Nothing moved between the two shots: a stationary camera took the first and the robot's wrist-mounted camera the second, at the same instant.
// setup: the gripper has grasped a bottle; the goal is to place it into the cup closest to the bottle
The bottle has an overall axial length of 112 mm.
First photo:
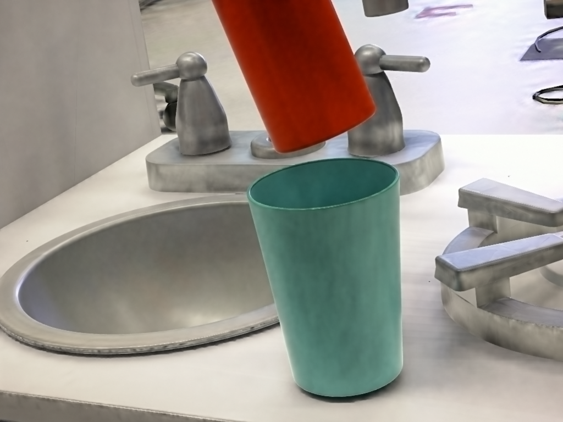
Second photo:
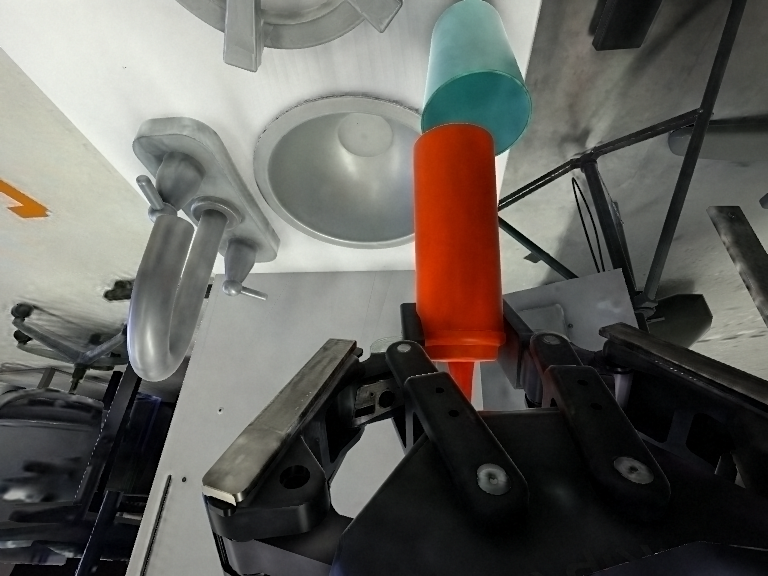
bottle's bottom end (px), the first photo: [326, 132]
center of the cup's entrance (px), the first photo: [322, 182]
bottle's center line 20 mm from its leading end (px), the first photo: [302, 74]
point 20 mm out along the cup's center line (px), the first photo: [314, 121]
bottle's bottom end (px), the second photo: [452, 146]
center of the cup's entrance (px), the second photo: [474, 122]
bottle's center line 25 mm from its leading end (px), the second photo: [454, 199]
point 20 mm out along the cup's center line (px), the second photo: [478, 153]
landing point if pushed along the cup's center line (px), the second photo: [451, 125]
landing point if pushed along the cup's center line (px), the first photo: [331, 171]

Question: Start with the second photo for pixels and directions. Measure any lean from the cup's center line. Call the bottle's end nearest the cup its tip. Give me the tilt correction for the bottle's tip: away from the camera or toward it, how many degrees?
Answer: Away from the camera, 16.7°

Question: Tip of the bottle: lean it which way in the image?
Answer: Left

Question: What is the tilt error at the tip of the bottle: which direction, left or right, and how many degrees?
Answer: Right, 1.8°

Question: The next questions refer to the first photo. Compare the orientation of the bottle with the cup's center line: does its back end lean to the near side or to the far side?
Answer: far side

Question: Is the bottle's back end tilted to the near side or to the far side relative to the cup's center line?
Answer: far side
